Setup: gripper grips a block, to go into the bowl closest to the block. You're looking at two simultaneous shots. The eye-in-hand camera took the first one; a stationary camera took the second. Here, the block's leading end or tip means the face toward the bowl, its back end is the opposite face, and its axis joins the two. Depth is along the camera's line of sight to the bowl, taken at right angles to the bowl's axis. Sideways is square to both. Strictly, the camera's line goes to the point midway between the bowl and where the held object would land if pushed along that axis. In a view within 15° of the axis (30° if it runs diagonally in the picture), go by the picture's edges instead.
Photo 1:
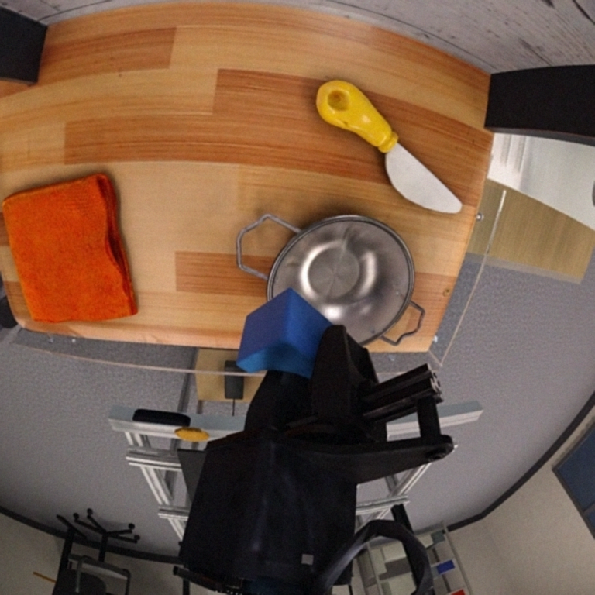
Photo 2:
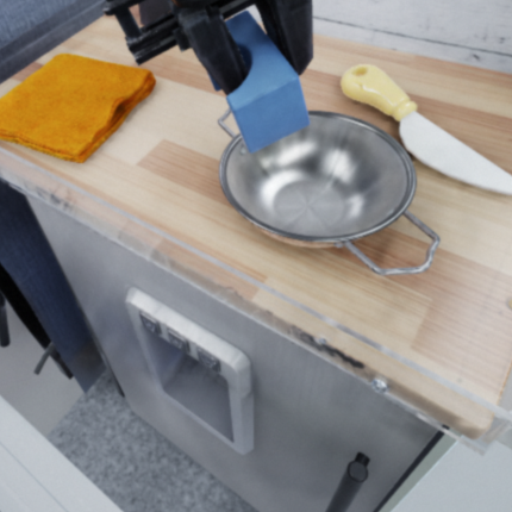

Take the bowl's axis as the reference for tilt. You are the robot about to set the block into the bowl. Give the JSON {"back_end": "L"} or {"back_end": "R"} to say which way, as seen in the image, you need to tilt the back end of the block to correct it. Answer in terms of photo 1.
{"back_end": "R"}
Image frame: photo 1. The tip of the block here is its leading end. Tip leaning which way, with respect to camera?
Toward the camera.
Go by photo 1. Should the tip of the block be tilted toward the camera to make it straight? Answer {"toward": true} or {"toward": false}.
{"toward": false}
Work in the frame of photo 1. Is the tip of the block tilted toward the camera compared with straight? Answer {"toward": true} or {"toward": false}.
{"toward": true}
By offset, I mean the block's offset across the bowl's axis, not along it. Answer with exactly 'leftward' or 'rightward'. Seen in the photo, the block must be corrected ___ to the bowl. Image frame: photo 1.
rightward
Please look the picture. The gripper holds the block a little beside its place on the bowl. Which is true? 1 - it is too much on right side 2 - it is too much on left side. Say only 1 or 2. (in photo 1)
2
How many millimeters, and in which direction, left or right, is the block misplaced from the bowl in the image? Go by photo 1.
28.7 mm, left
